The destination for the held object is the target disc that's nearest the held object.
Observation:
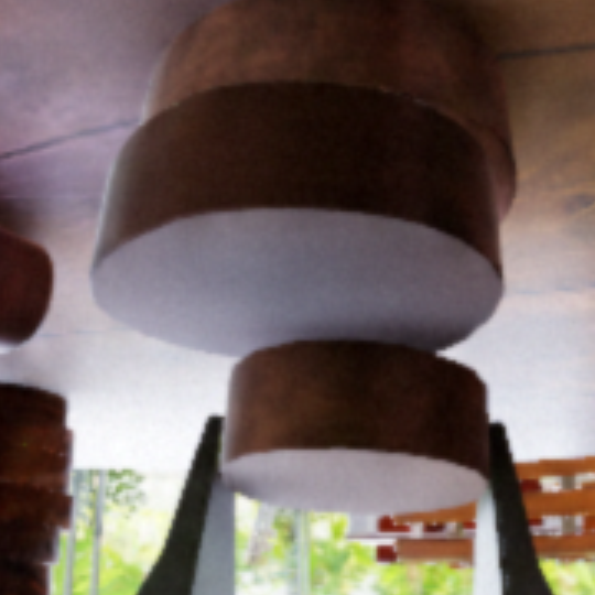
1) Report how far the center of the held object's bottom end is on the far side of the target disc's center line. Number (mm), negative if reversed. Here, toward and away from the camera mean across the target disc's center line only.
+34.3
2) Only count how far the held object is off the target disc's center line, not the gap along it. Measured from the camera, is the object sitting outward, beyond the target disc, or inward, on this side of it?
Outward
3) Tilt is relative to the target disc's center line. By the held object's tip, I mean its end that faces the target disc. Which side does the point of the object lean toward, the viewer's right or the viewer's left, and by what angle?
The viewer's right, 2°
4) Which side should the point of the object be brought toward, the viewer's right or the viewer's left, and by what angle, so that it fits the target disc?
The viewer's left, 2°
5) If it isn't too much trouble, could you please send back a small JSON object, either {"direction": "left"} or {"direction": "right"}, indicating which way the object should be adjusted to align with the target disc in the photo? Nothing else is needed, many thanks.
{"direction": "left"}
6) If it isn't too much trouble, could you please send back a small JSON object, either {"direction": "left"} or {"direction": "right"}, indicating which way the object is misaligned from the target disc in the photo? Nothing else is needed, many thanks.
{"direction": "right"}
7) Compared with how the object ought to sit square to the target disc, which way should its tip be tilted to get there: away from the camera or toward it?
Toward it
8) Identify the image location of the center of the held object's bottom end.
(355, 396)
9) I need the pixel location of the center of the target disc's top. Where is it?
(304, 310)
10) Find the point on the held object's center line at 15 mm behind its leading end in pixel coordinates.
(352, 470)
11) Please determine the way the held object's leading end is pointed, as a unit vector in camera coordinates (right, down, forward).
[0.04, -0.89, 0.46]
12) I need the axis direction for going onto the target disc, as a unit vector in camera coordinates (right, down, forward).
[0.01, -0.93, 0.36]
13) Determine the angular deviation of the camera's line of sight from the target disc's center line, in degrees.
70 degrees
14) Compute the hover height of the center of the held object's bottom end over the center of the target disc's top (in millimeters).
5.3 mm
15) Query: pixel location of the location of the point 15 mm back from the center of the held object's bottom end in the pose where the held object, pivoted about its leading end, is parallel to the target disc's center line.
(355, 471)
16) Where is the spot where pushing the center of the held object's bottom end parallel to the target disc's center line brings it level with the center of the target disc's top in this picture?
(356, 370)
